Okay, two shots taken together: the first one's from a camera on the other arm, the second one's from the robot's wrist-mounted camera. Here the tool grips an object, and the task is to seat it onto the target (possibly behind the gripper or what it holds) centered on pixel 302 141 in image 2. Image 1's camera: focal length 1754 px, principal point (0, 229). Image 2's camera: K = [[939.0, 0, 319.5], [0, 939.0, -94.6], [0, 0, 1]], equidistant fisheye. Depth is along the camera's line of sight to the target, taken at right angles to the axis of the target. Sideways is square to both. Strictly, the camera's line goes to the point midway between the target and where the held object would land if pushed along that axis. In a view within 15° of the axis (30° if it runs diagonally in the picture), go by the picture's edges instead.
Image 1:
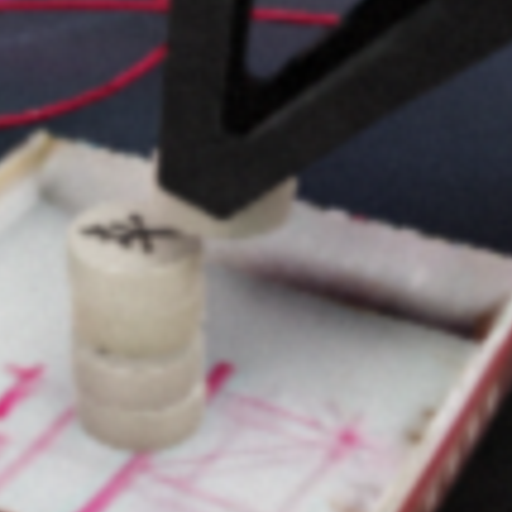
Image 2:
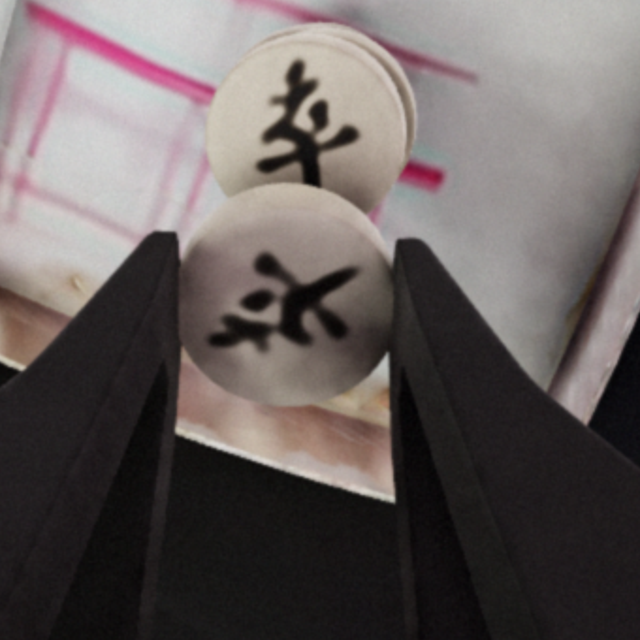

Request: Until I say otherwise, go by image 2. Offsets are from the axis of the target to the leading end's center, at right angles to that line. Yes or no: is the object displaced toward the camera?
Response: No
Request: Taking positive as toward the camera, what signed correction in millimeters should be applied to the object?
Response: +15.5 mm
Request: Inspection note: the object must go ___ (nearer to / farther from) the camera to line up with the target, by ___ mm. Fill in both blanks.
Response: Nearer to, 15.5 mm
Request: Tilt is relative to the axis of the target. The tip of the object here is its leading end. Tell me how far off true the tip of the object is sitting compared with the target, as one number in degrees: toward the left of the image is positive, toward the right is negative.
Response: 6°
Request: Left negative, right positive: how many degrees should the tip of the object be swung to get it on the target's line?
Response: 6°
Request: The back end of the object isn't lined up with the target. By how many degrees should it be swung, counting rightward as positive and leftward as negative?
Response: -6°
